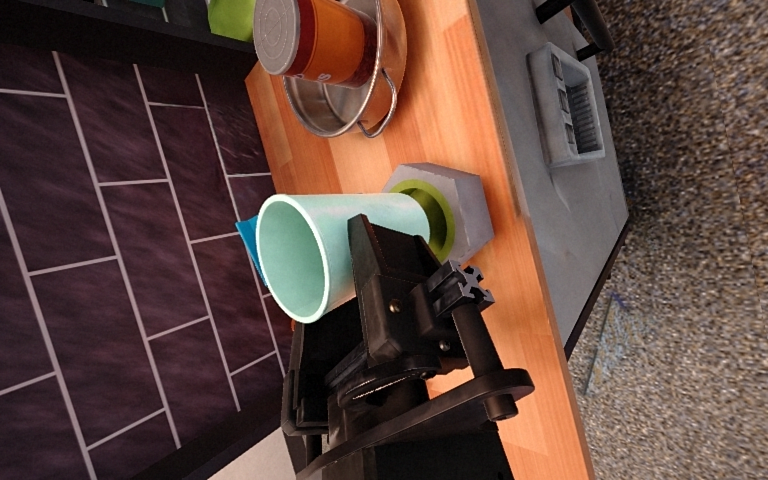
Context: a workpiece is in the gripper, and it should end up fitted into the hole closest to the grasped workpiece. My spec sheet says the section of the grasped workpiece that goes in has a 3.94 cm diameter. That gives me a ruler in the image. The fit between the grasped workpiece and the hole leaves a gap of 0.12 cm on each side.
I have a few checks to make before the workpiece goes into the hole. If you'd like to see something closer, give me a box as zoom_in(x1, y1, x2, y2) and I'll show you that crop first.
zoom_in(230, 70, 540, 380)
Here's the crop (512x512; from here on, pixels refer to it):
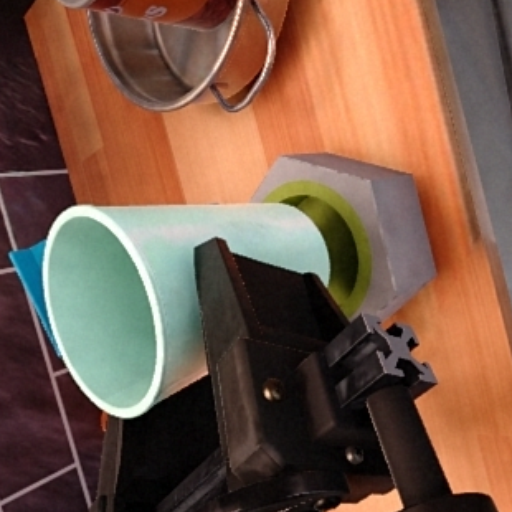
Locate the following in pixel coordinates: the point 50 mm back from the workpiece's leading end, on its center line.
(154, 298)
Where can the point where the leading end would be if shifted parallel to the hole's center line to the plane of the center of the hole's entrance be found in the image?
(309, 253)
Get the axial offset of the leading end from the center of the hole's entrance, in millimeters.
14.2 mm
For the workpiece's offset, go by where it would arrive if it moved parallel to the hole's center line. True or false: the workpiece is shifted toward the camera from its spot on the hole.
True
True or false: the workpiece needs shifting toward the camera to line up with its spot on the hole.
False
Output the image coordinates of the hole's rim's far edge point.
(261, 269)
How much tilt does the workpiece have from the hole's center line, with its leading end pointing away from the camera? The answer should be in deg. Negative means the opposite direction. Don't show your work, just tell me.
1
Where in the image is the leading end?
(282, 261)
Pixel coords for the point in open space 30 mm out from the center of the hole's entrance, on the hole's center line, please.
(243, 275)
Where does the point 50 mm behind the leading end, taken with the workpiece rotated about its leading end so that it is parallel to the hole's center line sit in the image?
(153, 300)
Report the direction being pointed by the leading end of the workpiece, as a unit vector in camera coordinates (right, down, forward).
[0.67, -0.20, 0.72]
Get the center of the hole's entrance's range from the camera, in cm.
16.8 cm
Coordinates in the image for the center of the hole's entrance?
(304, 256)
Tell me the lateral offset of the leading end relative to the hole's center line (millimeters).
2.5 mm
